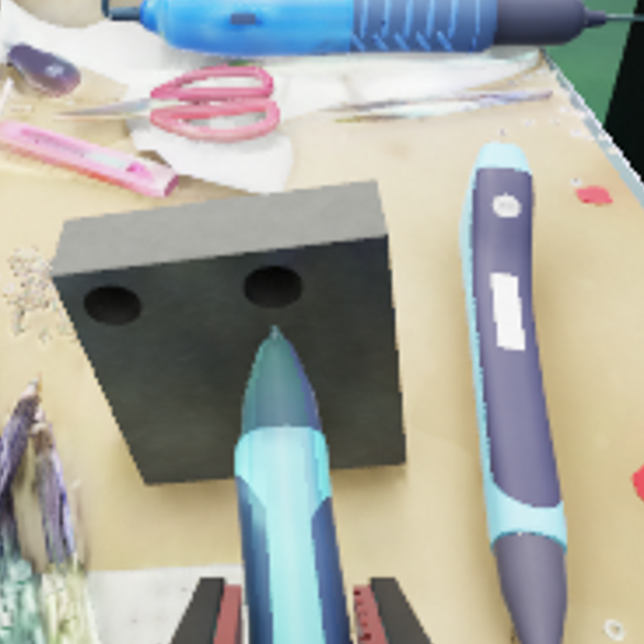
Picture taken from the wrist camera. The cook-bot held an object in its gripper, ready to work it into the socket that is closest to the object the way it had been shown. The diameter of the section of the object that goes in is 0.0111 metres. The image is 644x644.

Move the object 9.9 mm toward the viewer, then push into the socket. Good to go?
No. Tilt the object's tail end 4° toward the viewer, pivoting on its leading end. Then make that move, and slide it straight in.
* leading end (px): (274, 327)
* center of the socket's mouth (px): (273, 287)
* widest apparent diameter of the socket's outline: 61 px
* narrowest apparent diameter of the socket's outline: 42 px
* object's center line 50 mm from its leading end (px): (283, 541)
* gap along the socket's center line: 3.8 mm
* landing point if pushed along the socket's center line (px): (274, 315)
